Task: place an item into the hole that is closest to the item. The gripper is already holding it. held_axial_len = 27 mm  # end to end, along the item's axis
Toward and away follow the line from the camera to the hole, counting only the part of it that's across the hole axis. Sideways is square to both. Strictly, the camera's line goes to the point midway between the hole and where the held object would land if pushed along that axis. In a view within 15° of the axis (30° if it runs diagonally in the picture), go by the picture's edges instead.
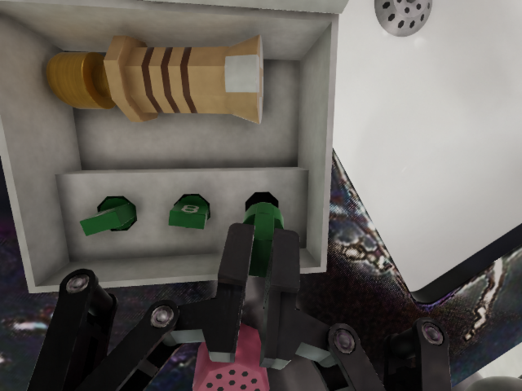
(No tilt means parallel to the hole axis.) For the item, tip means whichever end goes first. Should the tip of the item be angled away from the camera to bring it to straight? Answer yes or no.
yes
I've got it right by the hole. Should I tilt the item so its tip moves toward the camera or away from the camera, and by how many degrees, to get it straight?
Tip away from the camera, 8°
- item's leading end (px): (263, 216)
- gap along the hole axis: 25.3 mm
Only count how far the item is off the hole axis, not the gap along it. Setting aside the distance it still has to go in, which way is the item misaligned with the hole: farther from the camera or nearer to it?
Nearer
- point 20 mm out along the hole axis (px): (267, 219)
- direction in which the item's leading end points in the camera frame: [0.06, -0.43, 0.90]
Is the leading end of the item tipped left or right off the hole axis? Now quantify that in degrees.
16 deg right
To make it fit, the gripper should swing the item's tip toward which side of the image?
Left
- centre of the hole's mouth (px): (262, 208)
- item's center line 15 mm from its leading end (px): (261, 237)
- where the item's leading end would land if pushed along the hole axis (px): (257, 203)
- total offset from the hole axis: 3.8 mm
